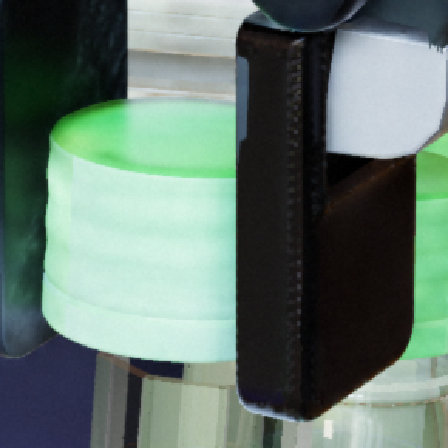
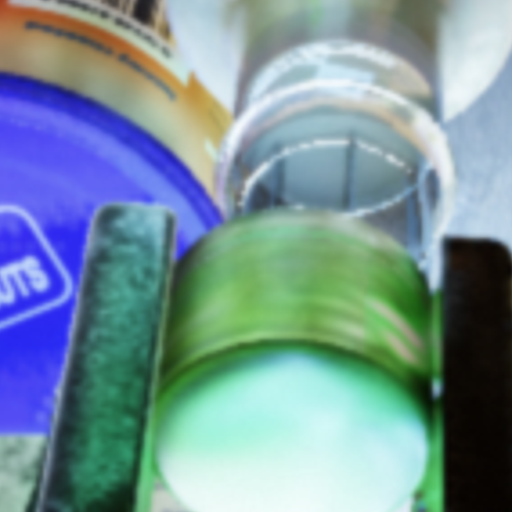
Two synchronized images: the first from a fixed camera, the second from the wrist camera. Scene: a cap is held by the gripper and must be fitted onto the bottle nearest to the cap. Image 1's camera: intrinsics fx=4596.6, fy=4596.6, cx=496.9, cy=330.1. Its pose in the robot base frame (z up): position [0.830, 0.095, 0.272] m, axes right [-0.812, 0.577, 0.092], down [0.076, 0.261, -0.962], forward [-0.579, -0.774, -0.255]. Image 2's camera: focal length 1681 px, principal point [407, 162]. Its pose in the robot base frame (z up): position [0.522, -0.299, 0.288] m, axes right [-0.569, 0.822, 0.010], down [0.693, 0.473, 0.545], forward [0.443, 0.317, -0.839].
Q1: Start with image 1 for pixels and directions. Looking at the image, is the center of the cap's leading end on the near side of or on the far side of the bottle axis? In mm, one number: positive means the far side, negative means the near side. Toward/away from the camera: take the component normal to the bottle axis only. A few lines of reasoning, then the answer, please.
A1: Image 1: leading end at [182, 317], bottle at [208, 358]
Image 2: leading end at [298, 310], bottle at [331, 290]
Let g be the gap along the axis, d the offset away from image 1's camera, and s the offset to the right in image 1
s ≈ -2.7 mm
In image 1 it looks 3.5 mm out along the axis: 0.96 g + 0.27 d = 3.5
In image 2 it looks 2.0 mm out along the axis: 0.61 g - 0.71 d - 0.35 s = 2.0
Solving: g = 3.3 mm, d = 1.3 mm
So: 1.3
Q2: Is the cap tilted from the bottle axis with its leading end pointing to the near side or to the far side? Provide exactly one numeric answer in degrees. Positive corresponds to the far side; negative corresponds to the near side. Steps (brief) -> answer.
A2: Leading end at [182, 317]
10 mm back along its center line: [186, 213]
If it were straight, that would be at [190, 212]
The difference has a component of 1.6 px to the near side
At about 2.58 px/mm, that's 1.6 / 2.58 = 0.6 mm
Its rear end leans asin(0.6 / 10) = 3° that way, so its leading end points to the far side
So: 3
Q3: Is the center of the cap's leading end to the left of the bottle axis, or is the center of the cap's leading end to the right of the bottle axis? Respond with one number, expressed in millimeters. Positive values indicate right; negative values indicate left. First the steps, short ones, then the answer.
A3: Leading end at [182, 317], bottle at [208, 358]
Gap along the axis ≈ 3.3 mm
Pushed straight on, it lands at [179, 352]
Its miss has a component of 29.2 px left
Scale that way ≈ 10.87 px/mm
Offset = 29.2 / 10.87 = 2.7 mm
So: -2.7
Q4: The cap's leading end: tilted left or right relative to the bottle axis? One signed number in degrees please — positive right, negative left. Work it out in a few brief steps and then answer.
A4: Leading end at [182, 317]
10 mm back along its center line: [186, 213]
If it were straight, that would be at [190, 212]
The difference has a component of 3.4 px left
At about 10.95 px/mm, that's 3.4 / 10.95 = 0.3 mm
Its rear end leans asin(0.3 / 10) = 2° that way, so its leading end points right
So: 2
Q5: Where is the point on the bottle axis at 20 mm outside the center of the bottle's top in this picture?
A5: [224, 146]
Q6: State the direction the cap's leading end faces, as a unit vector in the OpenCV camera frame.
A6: [-0.06, 0.95, 0.32]
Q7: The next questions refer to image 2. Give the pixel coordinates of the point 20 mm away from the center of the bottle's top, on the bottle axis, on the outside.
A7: [324, 431]
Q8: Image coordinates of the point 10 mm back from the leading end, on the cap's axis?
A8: [293, 385]
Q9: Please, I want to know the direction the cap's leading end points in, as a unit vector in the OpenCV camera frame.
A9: [-0.01, -0.60, 0.80]
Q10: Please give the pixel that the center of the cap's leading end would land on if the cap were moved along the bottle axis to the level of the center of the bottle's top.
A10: [300, 289]
